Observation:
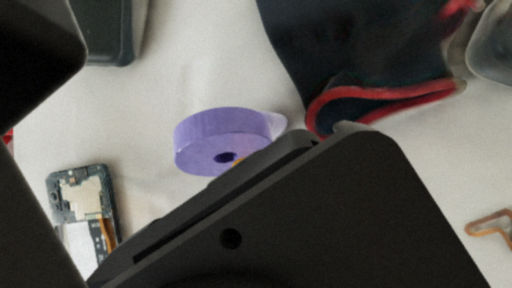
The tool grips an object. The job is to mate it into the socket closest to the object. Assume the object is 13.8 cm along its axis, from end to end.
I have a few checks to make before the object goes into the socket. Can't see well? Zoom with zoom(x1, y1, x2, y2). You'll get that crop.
zoom(190, 100, 290, 200)
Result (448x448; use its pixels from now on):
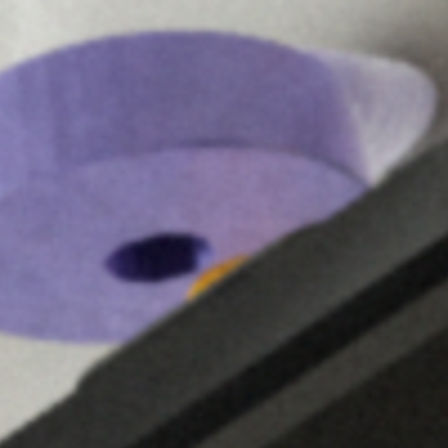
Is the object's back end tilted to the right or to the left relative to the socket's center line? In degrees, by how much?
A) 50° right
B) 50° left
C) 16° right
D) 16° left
C
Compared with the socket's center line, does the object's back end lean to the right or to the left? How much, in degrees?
16° right
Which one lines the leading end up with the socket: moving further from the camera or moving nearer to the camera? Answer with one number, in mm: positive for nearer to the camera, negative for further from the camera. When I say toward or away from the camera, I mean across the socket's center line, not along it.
1
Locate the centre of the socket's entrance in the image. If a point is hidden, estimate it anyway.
[160, 258]
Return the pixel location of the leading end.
[225, 275]
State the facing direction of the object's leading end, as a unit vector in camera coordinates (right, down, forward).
[-0.44, -0.80, 0.41]
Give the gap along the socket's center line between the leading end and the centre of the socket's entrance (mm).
3
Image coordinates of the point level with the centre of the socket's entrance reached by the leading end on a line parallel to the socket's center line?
[221, 254]
